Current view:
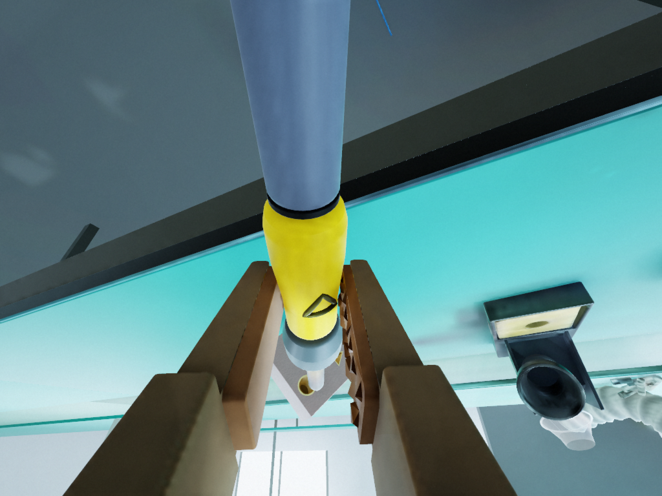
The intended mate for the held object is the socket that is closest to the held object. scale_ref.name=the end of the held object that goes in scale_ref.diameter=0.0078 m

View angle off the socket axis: 11°
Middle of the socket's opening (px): (307, 385)
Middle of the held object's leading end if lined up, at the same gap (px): (314, 375)
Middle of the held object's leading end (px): (316, 389)
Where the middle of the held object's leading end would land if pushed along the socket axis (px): (308, 397)
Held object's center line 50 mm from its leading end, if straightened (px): (336, 371)

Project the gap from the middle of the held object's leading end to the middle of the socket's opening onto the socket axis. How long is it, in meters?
Unclear from nearly end-on: roughly 0.0200 to 0.0410 m. A look from the side would settle it.
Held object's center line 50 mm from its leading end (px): (314, 360)

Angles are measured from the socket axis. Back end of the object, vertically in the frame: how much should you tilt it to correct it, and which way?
4°, down

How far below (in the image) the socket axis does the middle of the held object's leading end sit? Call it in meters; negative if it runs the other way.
+0.0074

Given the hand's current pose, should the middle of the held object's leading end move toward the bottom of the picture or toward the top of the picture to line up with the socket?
Up
